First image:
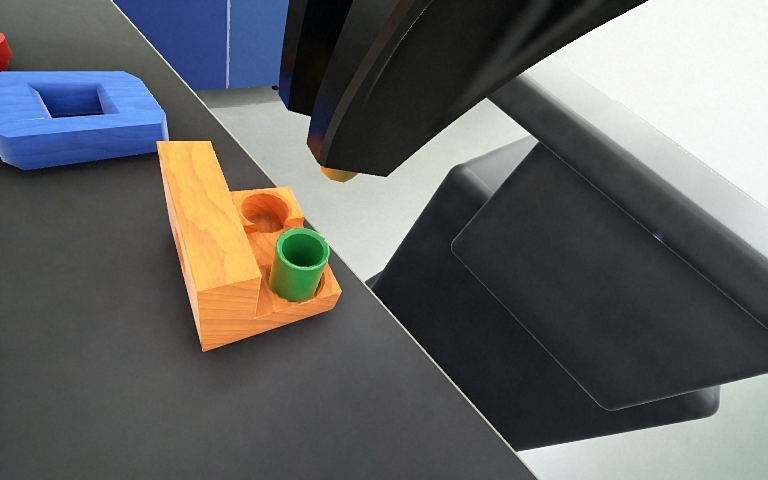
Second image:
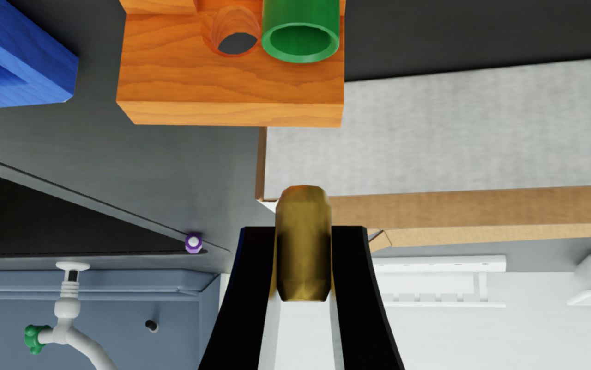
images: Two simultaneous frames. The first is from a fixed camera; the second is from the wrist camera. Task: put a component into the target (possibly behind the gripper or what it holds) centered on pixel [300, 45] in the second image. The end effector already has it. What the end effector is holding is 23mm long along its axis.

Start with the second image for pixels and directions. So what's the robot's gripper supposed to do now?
Move the component 2 mm left and 2 mm away from the camera. Then push it straight in.

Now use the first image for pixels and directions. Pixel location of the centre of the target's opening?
(303, 247)

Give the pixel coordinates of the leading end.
(337, 171)

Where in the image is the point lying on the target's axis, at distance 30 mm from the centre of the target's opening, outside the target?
(323, 181)

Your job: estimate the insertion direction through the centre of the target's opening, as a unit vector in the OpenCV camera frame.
[-0.35, 0.62, 0.70]

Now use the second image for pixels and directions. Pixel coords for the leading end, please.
(304, 189)

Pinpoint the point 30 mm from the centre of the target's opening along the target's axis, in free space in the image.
(296, 170)

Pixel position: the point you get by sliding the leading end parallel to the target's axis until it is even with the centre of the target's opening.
(307, 40)

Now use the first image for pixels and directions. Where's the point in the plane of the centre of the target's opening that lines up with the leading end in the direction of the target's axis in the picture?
(311, 250)
